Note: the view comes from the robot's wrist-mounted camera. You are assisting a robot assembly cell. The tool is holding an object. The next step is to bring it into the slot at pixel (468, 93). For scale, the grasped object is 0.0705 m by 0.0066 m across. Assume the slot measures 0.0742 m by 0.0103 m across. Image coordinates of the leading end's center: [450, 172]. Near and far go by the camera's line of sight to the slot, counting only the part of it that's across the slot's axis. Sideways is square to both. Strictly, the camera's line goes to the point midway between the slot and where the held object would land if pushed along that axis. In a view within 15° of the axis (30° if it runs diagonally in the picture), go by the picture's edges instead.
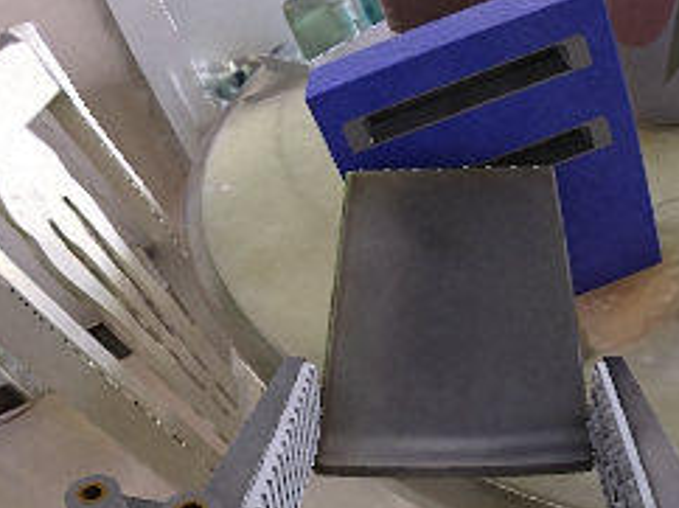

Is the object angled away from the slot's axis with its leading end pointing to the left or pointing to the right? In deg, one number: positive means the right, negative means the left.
12

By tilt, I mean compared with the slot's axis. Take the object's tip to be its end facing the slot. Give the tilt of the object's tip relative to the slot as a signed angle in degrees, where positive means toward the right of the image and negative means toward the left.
+12°

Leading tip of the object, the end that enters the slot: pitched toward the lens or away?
Toward the lens

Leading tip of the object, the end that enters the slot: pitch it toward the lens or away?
Away

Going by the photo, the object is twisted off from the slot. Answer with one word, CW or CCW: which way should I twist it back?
CCW

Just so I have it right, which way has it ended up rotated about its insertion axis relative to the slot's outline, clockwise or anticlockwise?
Clockwise

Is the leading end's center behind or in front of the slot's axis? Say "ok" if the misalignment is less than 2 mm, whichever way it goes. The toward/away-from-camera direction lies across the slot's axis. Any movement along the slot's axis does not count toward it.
behind
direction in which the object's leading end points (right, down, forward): [0.04, -0.71, 0.70]
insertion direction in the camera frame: [-0.05, -0.42, 0.91]

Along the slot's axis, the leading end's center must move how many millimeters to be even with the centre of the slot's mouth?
Unclear from this far: roughly 0 to 20 mm. A closer look would settle it.
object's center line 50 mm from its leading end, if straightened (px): [474, 253]
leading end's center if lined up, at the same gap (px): [472, 101]
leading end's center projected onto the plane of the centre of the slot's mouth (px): [447, 162]
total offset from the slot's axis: 26.4 mm
